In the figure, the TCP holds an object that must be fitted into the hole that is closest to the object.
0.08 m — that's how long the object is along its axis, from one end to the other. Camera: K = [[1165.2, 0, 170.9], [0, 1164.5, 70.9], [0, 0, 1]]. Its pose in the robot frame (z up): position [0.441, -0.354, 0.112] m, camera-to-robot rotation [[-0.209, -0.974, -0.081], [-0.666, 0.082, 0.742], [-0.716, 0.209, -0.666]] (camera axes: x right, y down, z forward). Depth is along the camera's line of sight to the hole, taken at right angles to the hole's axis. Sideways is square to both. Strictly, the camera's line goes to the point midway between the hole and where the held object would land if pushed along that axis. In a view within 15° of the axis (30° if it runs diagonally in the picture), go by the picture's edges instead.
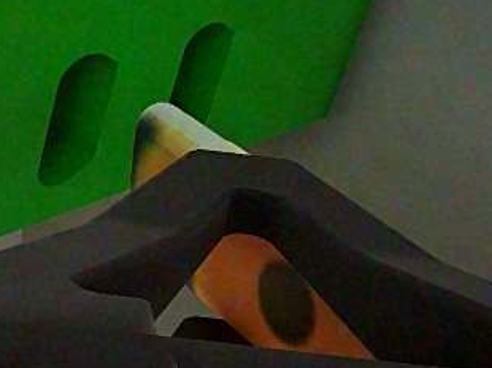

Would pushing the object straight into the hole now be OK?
Not yet. Tilt the object's tail end 2.5° toward the bottom of the picture and 16.1° further from the camera, pivoting on its leading end. Shift the object 2.2 mm toward the bottom of the picture and 0.9 mm nearer to the camera. Then push it straight in.
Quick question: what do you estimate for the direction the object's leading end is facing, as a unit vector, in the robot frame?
[0.41, 0.90, -0.17]
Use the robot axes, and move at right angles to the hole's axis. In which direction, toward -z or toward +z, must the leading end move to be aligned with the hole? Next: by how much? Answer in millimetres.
2.2 mm +z
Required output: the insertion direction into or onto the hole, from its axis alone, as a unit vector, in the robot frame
[0.61, 0.79, 0.00]
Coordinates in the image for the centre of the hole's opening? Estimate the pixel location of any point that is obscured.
[77, 120]
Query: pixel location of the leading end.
[153, 168]
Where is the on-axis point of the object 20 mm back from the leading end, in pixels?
[235, 231]
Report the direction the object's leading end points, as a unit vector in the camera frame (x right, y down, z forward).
[-0.56, -0.36, 0.75]
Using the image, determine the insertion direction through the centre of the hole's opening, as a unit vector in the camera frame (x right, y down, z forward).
[-0.66, -0.53, 0.54]
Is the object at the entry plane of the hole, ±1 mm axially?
no
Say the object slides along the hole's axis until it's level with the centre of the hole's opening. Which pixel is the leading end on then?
[89, 112]
